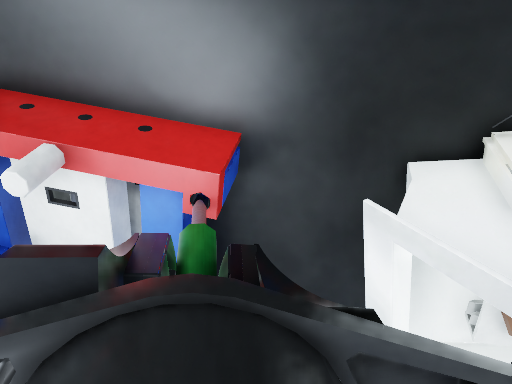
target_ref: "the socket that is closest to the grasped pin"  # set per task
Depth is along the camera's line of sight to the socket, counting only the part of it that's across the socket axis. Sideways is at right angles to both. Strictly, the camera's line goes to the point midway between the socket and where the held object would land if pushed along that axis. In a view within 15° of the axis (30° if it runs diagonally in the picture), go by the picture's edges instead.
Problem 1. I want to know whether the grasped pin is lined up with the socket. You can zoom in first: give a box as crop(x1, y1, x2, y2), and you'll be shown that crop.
crop(130, 150, 230, 250)
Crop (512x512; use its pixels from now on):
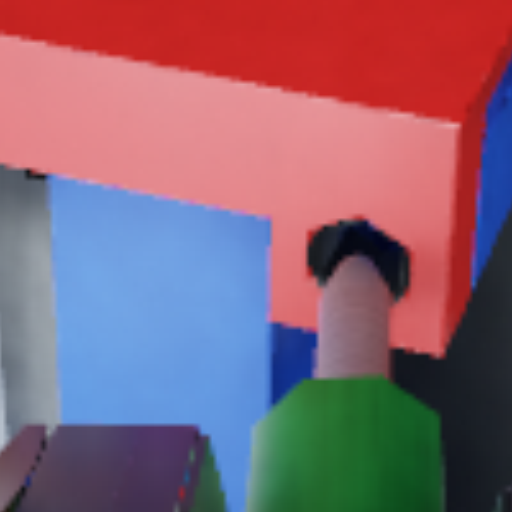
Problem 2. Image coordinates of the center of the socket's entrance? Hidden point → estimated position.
[358, 266]
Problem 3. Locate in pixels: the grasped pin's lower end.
[357, 267]
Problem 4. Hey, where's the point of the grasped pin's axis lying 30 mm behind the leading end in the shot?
[347, 494]
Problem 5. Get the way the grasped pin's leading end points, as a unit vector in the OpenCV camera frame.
[-0.09, -0.54, 0.83]
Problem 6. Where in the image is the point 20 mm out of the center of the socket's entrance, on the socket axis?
[283, 405]
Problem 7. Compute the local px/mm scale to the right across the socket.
11.6
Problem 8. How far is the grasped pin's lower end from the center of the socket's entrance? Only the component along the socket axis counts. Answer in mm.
0.3 mm
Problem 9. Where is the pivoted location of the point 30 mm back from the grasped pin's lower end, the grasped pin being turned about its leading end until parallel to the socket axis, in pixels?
[239, 486]
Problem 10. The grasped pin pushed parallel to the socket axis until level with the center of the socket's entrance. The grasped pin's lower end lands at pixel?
[358, 265]
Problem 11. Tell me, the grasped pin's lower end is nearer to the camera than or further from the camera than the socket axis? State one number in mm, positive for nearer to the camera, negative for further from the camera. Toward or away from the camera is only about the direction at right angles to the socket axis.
0.2
